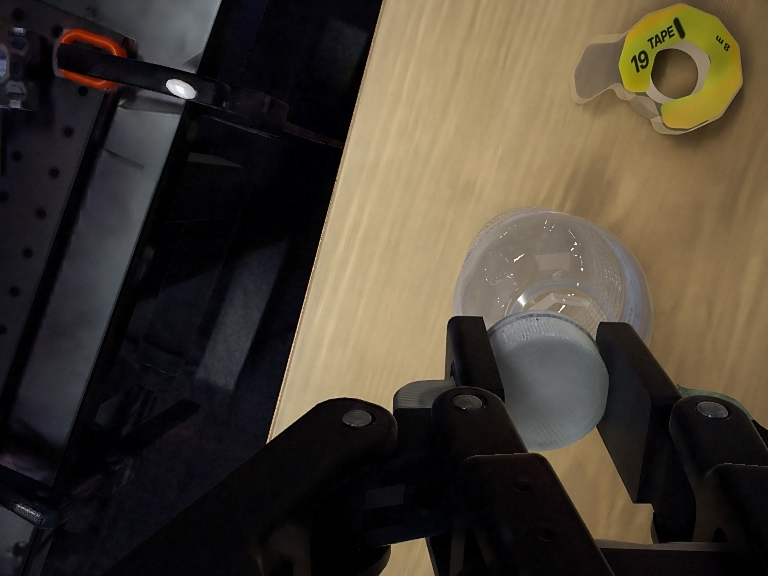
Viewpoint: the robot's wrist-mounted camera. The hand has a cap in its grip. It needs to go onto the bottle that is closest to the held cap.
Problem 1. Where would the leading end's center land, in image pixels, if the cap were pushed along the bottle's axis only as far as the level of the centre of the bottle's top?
(526, 338)

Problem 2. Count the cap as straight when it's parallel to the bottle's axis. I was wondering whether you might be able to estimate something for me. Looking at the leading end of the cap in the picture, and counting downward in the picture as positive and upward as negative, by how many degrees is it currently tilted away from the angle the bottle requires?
-12°

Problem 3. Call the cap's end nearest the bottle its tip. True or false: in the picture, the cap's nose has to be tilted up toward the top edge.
False

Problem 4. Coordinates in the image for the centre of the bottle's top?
(564, 340)

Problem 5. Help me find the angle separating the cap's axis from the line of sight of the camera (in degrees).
27°

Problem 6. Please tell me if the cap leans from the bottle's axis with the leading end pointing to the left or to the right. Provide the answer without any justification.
left

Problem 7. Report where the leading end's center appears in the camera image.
(534, 369)

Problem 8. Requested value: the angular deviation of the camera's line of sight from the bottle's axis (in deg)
12°

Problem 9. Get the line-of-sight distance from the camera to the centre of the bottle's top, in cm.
21.1 cm

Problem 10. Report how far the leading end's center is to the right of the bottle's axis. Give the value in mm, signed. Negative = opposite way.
-10.0

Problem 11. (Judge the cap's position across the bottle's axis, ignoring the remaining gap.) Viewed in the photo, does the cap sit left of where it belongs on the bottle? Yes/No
Yes

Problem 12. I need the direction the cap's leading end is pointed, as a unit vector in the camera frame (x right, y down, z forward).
[0.02, -0.34, 0.94]

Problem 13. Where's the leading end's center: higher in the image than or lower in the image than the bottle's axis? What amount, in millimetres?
higher, 0.1 mm

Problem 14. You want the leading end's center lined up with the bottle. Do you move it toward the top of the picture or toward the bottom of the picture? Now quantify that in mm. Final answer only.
down, 0.1 mm

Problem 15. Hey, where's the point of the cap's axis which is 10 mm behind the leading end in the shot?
(542, 390)

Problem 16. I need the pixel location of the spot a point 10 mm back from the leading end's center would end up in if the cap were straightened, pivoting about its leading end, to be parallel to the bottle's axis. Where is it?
(537, 380)
